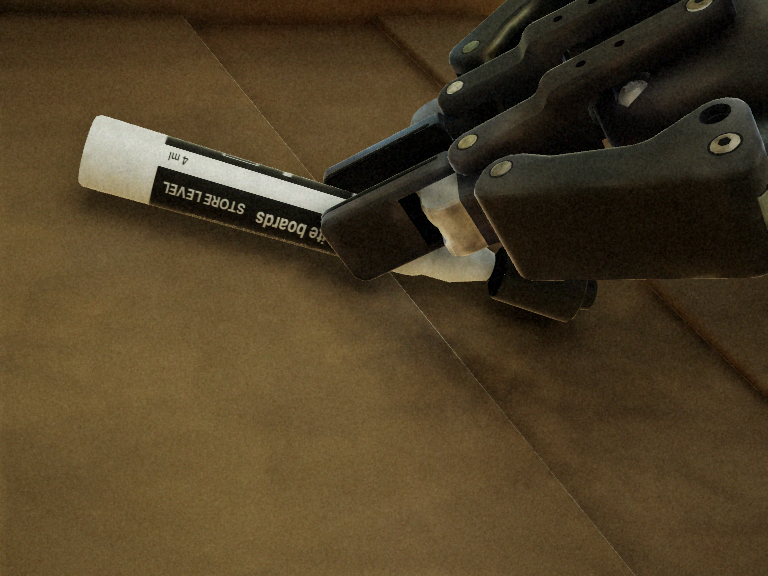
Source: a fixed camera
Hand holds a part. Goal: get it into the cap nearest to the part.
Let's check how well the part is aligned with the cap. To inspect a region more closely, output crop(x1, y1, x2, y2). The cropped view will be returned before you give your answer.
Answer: crop(410, 190, 530, 310)
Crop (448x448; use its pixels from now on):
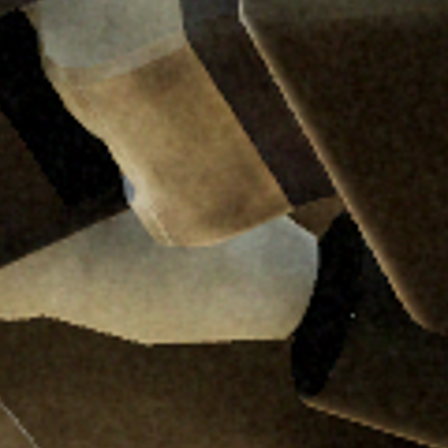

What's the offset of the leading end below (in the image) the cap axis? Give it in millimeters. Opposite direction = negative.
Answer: -1

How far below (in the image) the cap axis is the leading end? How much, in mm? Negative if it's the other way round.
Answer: -1

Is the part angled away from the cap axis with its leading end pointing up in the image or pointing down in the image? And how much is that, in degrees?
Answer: down, 3°

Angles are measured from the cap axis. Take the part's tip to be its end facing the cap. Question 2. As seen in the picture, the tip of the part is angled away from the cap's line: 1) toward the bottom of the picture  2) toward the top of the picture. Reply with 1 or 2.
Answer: 1

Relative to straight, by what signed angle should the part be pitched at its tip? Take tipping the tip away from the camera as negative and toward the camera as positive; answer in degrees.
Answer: +4°

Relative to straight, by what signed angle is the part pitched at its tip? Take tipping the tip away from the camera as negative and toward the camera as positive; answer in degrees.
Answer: -4°

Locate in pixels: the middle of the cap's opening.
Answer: (329, 305)

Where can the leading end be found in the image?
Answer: (295, 286)

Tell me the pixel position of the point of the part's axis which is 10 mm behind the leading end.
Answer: (171, 250)

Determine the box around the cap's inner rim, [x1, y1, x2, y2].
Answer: [295, 209, 365, 400]

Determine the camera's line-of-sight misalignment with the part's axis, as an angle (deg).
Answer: 71°

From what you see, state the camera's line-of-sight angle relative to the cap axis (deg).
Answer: 74°

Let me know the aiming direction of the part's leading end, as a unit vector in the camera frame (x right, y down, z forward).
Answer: [0.94, 0.26, 0.22]

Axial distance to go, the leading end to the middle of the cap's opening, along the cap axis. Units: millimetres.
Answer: 3 mm

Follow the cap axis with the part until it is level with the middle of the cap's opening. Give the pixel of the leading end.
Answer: (330, 294)
